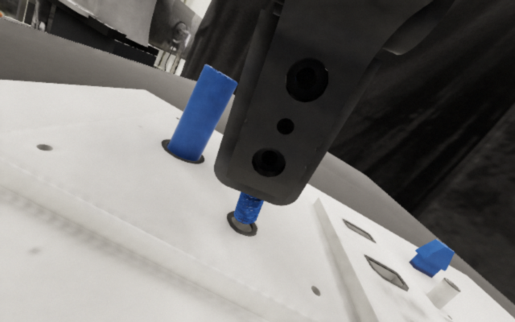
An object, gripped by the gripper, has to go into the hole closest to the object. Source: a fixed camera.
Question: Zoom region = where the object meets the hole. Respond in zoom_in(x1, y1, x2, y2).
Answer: zoom_in(190, 170, 290, 270)
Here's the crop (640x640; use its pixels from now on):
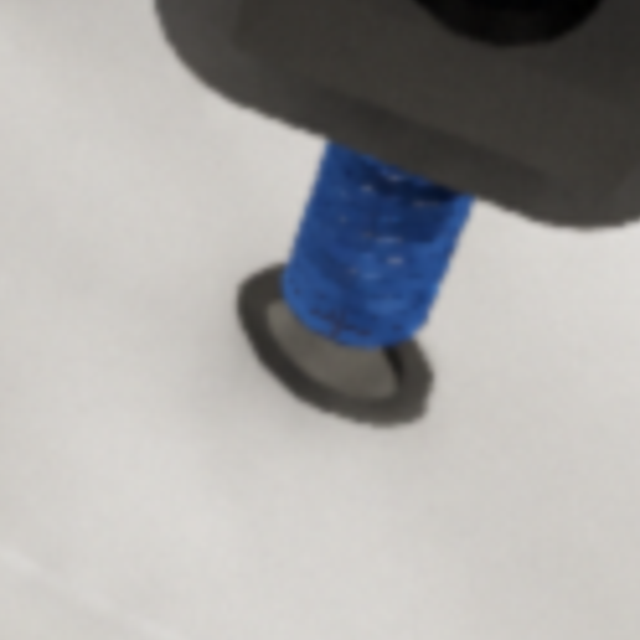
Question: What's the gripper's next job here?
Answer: Swing the object's top 9.4° right and 16.4° to the far side, pivoting on its leading end. Shift the object 3.0 mm to the far side. Then guide it straight in.
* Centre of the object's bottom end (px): [355, 295]
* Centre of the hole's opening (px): [336, 341]
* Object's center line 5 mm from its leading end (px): [378, 229]
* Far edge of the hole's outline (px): [357, 307]
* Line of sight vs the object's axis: 45.2°
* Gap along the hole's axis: 4.8 mm
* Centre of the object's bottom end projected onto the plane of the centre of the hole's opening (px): [313, 360]
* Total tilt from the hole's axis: 18.8°
